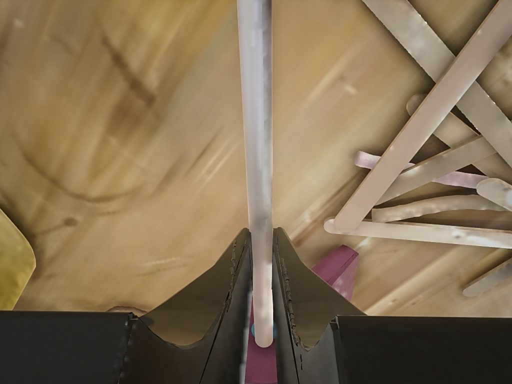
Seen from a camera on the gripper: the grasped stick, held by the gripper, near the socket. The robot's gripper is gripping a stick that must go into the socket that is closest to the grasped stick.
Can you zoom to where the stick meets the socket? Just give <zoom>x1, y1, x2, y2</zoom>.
<zoom>190, 274, 300, 384</zoom>
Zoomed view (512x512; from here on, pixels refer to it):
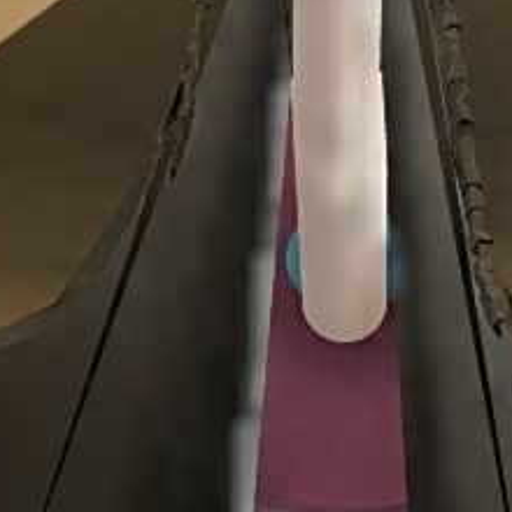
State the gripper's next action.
Swing the stick's rear end 4° farther from the camera, pivoting on its leading end. Shift the stick 6.2 mm farther from the camera. Then push it straight in.
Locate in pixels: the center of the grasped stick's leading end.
(344, 305)
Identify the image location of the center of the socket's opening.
(349, 257)
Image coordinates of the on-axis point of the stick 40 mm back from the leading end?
(336, 22)
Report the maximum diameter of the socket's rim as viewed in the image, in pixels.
104 px
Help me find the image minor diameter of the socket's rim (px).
89 px
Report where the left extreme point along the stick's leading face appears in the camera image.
(302, 306)
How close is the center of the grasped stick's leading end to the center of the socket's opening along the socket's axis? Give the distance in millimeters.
2.3 mm
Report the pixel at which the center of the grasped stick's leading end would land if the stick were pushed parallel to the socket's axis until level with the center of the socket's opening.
(345, 320)
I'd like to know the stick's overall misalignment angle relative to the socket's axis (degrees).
4°
